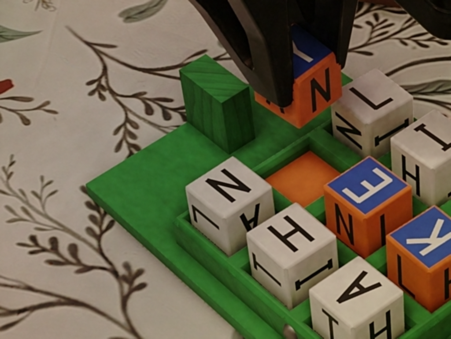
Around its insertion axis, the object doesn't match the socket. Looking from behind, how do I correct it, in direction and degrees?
Clockwise by 5°

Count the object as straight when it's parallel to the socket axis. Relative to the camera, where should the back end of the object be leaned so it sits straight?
Away from the camera

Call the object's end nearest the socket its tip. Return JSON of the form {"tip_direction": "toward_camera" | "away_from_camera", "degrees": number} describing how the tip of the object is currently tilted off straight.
{"tip_direction": "away_from_camera", "degrees": 2}
